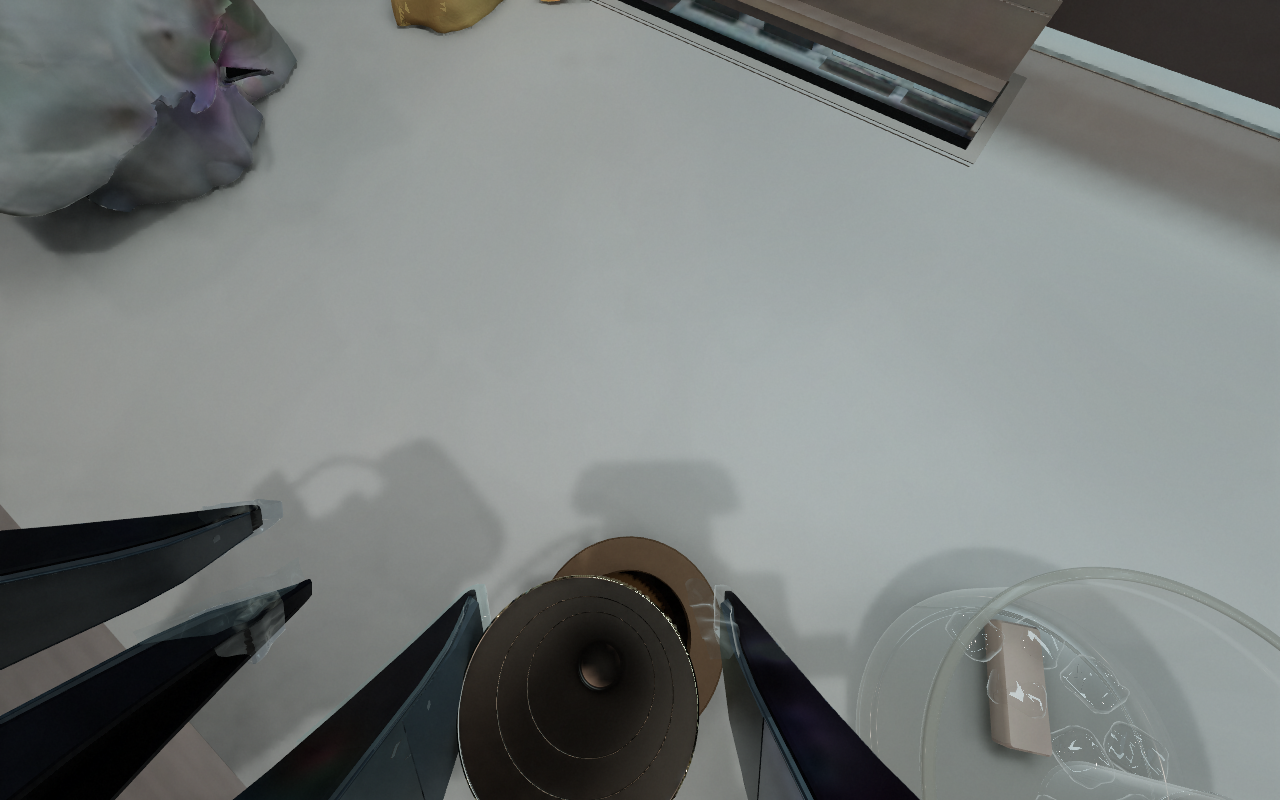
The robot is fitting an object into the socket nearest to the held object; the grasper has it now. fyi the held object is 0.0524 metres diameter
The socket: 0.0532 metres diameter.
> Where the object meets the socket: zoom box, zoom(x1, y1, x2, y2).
zoom(510, 540, 770, 800)
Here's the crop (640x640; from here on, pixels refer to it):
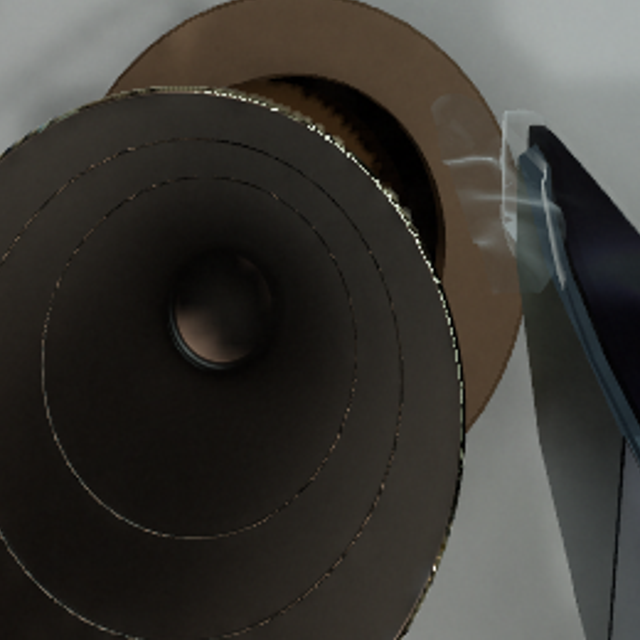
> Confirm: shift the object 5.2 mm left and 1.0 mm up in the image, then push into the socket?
No. That move goes the wrong way. Move the object 5.2 mm right and 1.0 mm up in the image. Then guide it straight in.
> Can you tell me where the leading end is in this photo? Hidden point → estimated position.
[261, 242]
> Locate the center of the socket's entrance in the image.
[291, 236]
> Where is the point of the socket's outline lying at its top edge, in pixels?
[292, 72]
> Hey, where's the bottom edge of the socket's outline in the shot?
[290, 416]
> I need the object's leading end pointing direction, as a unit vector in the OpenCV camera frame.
[0.01, 0.37, 0.93]
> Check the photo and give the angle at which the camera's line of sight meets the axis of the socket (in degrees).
5°
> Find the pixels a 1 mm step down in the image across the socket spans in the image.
6.4
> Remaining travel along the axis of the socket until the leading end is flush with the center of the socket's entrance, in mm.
Can't tell exactly from nearly end-on: about 0 to 7 mm. A look from the side would settle it.
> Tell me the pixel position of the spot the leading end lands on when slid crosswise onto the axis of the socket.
[291, 236]
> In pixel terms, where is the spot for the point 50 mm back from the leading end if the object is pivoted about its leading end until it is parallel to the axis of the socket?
[236, 280]
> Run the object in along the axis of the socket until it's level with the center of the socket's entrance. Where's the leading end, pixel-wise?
[261, 242]
